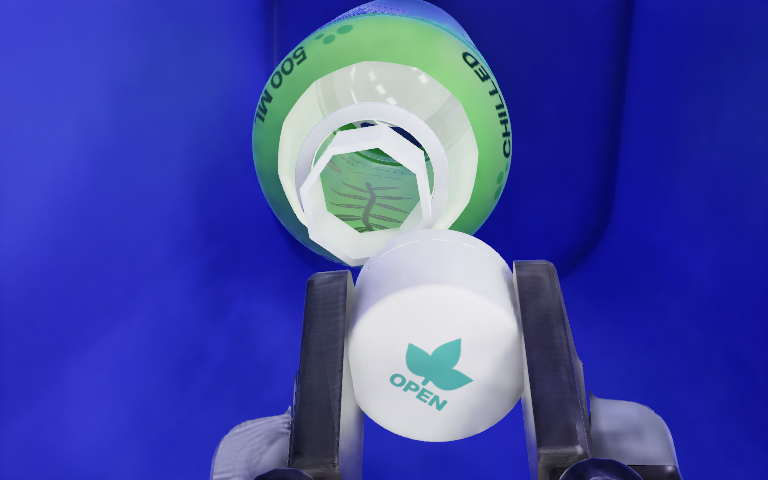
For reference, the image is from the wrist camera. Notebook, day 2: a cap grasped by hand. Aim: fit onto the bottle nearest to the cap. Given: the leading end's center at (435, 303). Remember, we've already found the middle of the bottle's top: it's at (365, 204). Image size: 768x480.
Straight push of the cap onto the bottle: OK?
Not yet. Swing the cap's back end 8° toward the viewer, pivoting on its leading end. Shift the cap 0.015 m to the left and 0.015 m toward the viewer. Then slide it straight on.
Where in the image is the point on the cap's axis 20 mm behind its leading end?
(435, 366)
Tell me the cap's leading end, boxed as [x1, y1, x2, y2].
[353, 228, 518, 372]
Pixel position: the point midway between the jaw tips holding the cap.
(434, 298)
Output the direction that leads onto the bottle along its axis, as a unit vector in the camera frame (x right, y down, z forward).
[0.05, -0.30, 0.95]
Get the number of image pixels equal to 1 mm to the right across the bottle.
5.4
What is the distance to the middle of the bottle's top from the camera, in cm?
15.1 cm
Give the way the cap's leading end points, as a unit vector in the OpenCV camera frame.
[0.06, -0.43, 0.90]
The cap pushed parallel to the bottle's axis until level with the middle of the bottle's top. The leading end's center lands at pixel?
(434, 286)
